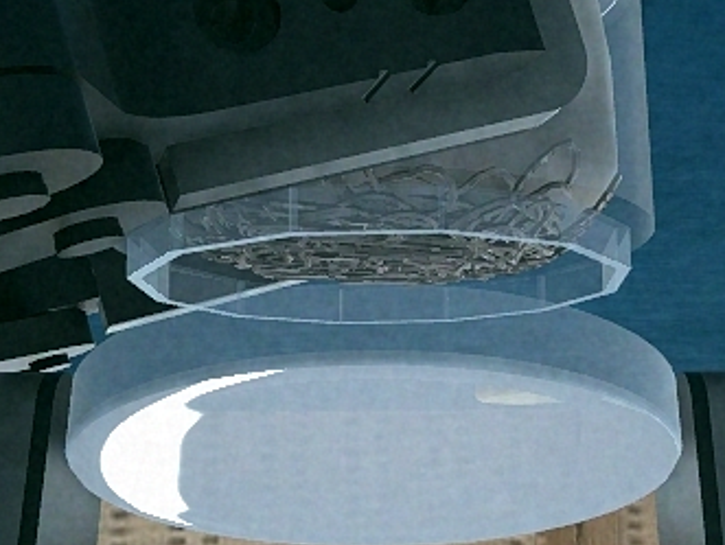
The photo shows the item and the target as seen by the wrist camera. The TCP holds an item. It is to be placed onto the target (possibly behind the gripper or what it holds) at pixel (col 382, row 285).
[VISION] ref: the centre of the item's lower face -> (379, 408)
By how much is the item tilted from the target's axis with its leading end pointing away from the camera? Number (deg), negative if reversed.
14
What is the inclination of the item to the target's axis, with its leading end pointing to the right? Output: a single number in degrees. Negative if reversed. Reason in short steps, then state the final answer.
Leading end at (379, 408)
10 mm back along its center line: (378, 504)
If it were straight, that would be at (380, 507)
The difference has a component of 1.2 px to the left
At about 10.09 px/mm, that's 1.2 / 10.09 = 0.1 mm
Its back end leans asin(0.1 / 10) = 1° that way, so its leading end points to the right
=> 1
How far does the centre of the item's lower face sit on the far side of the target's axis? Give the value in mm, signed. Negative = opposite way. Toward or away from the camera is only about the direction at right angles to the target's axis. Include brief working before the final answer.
Leading end at (379, 408), target at (382, 285)
Gap along the axis ≈ 13.9 mm
Pushed straight on, it lands at (377, 273)
Its miss has a component of 11.1 px nearer to the camera
Scale that way ≈ 1.79 px/mm
Offset = 11.1 / 1.79 = 6.2 mm
=> -6.2
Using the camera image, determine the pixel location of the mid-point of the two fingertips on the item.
(379, 421)
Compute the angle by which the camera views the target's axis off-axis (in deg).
79
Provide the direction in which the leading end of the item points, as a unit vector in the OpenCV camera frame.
[-0.03, -0.91, 0.42]
